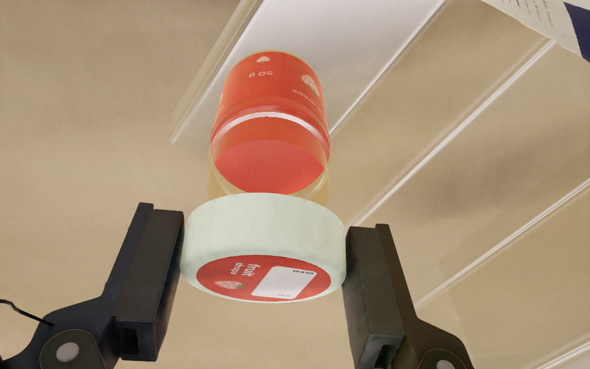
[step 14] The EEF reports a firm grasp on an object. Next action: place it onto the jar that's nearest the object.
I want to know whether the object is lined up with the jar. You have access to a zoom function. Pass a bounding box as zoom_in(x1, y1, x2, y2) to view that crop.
zoom_in(130, 50, 420, 340)
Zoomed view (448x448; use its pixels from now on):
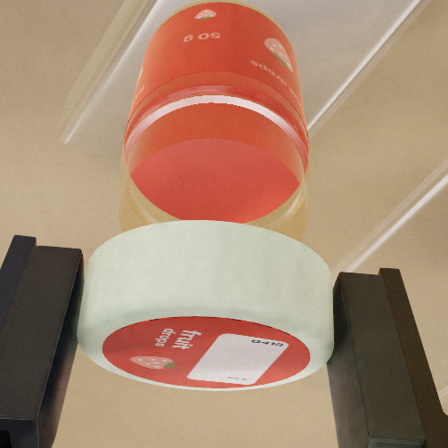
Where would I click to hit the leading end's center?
(210, 280)
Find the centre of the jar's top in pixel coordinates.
(213, 219)
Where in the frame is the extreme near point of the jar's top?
(218, 137)
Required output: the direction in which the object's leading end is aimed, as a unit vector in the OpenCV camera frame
[0.02, -0.85, 0.53]
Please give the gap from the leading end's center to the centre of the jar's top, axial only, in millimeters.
19
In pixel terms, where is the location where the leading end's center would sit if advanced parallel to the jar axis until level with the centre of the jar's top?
(213, 226)
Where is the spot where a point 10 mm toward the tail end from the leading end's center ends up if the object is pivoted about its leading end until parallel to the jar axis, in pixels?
(208, 313)
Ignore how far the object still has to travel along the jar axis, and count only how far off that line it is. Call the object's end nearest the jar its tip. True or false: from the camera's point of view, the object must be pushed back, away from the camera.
False
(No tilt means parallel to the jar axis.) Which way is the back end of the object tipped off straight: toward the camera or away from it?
The back end is tipped away from the camera.
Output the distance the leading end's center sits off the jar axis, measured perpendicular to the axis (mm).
2
